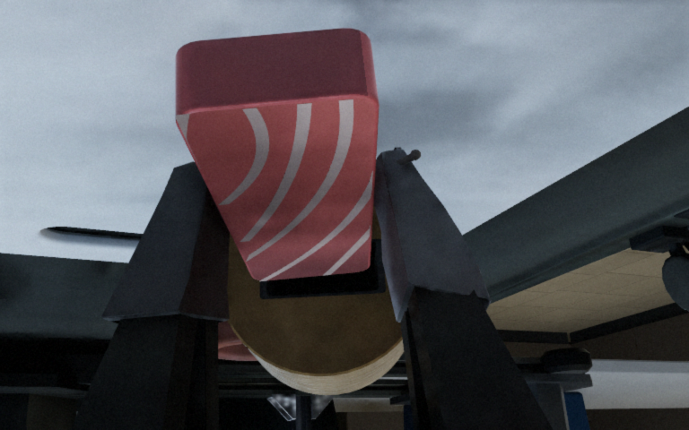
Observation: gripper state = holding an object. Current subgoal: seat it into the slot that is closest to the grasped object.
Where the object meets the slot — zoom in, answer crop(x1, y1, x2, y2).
crop(80, 0, 490, 410)
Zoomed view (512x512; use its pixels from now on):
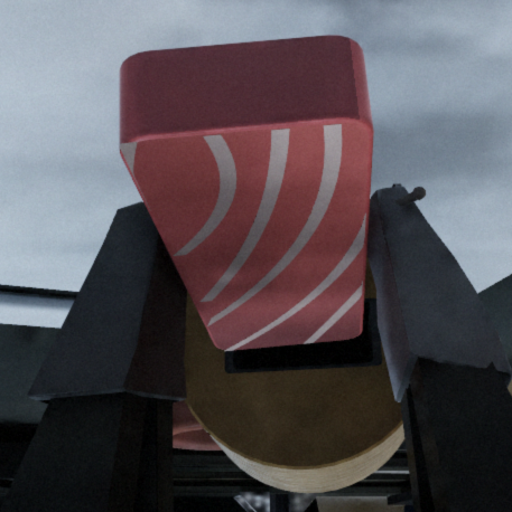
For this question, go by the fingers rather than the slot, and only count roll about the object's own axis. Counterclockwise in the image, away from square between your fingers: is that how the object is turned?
Yes
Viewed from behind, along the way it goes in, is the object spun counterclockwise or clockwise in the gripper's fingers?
counterclockwise
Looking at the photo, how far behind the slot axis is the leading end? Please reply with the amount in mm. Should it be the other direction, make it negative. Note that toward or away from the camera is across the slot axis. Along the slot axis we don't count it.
-3
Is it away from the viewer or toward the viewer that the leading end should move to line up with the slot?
Away
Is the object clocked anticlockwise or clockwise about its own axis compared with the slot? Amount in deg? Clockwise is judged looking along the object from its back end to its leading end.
2.6° anticlockwise
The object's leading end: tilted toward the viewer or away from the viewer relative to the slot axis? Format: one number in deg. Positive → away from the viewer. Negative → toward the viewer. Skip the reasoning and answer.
-1.0
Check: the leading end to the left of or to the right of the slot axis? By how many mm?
2 mm left
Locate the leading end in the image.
[287, 318]
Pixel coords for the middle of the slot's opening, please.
[302, 335]
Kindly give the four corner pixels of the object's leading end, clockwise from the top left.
[218, 297], [352, 285], [358, 340], [221, 352]
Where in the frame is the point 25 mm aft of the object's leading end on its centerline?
[277, 267]
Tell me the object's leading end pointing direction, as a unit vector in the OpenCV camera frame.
[0.02, 0.37, 0.93]
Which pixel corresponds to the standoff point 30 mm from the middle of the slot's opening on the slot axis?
[293, 286]
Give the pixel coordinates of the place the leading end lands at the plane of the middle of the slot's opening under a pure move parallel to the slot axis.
[294, 350]
